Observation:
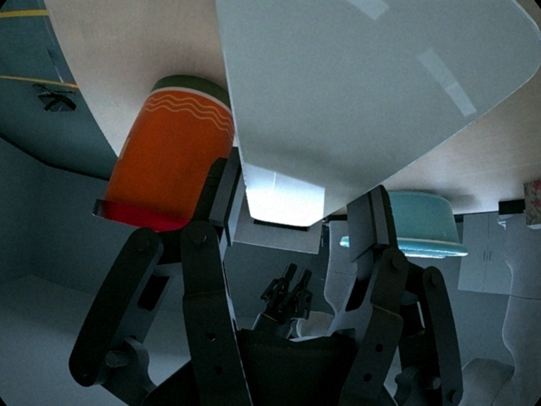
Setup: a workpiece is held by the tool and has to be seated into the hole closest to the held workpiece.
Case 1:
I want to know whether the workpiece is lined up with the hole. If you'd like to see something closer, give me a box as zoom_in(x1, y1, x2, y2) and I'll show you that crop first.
zoom_in(160, 90, 360, 290)
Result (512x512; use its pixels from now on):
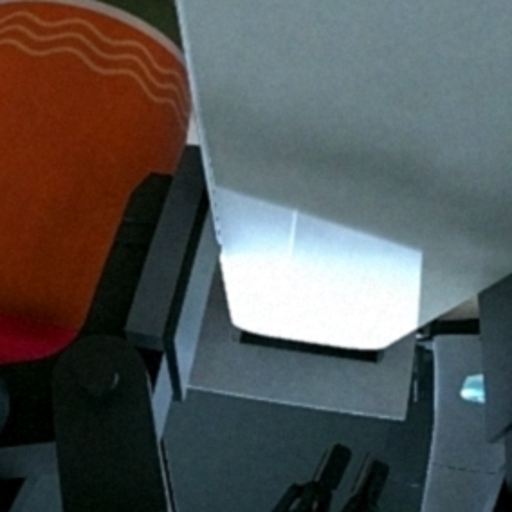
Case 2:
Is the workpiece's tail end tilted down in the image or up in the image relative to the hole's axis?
up
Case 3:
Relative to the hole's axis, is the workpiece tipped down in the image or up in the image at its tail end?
up
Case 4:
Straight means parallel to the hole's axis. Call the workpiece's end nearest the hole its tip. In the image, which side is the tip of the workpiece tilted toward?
Left
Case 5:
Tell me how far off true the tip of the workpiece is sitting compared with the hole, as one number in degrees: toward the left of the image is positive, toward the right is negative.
7°
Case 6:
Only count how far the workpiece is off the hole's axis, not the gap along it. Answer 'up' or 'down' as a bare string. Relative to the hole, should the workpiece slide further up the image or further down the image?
down
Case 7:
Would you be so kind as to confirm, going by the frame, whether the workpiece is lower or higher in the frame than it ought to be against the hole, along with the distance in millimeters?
Higher, 1.6 mm
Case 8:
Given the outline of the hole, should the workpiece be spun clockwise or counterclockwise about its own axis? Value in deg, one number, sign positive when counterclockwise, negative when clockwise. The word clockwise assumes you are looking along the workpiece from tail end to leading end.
-1
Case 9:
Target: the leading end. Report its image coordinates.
(308, 330)
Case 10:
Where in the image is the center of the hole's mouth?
(307, 337)
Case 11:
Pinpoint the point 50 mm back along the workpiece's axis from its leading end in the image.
(326, 301)
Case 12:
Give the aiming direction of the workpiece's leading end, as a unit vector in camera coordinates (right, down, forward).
[-0.05, 0.22, 0.97]
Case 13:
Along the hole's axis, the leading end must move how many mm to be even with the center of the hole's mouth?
Can't tell exactly from nearly end-on: roughly 0 to 13 mm. A look from the side would settle it.
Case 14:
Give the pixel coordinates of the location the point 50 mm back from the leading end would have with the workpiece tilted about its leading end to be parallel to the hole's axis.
(303, 307)
